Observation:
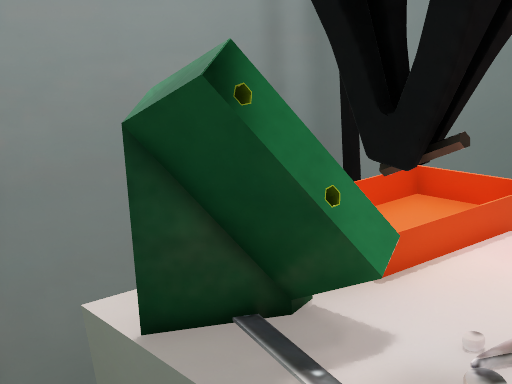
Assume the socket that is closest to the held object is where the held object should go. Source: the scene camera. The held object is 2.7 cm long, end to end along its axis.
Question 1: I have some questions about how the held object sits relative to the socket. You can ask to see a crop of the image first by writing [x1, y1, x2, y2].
[310, 70, 510, 270]
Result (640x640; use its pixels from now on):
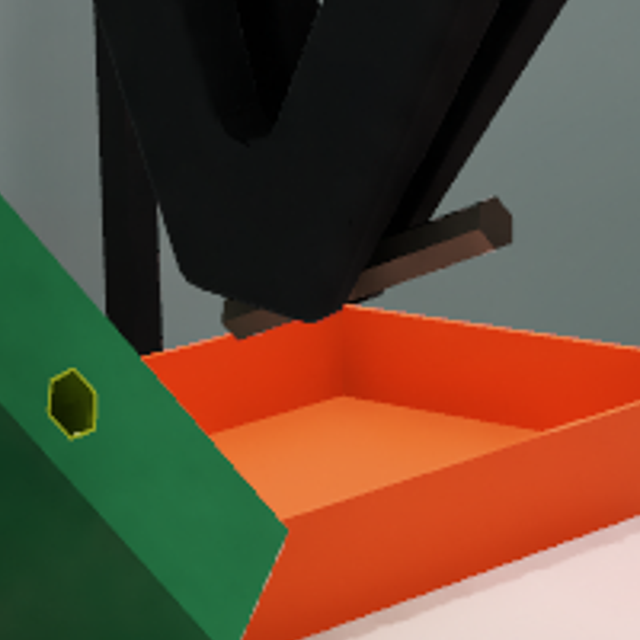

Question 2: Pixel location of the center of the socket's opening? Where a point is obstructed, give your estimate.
(73, 404)

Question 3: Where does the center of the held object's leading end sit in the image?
(238, 317)

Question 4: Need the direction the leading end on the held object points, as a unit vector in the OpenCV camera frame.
[-0.62, 0.25, 0.74]

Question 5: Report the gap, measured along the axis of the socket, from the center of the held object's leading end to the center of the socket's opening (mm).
21.0 mm

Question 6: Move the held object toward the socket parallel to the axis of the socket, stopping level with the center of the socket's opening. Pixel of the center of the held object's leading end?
(63, 381)

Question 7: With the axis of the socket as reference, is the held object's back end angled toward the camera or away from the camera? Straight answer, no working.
toward

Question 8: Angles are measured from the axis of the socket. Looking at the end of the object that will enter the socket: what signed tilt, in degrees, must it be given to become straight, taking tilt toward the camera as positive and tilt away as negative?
2°
